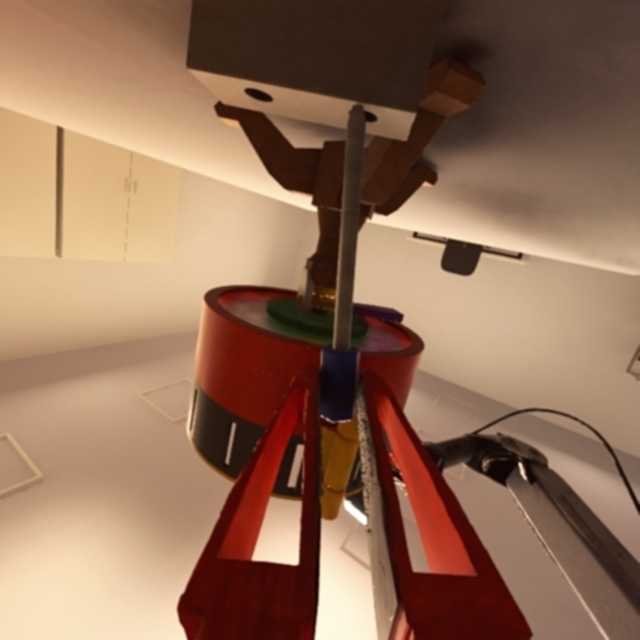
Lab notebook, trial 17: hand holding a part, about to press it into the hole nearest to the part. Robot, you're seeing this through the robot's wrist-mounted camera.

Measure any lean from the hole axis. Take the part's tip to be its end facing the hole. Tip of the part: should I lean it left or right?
Right.
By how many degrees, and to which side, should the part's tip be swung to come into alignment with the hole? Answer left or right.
10 degrees, right
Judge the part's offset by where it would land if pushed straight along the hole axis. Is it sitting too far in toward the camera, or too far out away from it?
Too far in toward the camera
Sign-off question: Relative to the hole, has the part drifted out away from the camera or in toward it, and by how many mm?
In toward the camera, 9.1 mm
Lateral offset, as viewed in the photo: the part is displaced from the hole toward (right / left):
Left
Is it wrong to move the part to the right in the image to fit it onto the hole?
No
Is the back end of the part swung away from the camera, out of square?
No
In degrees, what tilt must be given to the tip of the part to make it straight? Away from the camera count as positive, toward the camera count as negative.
-3°
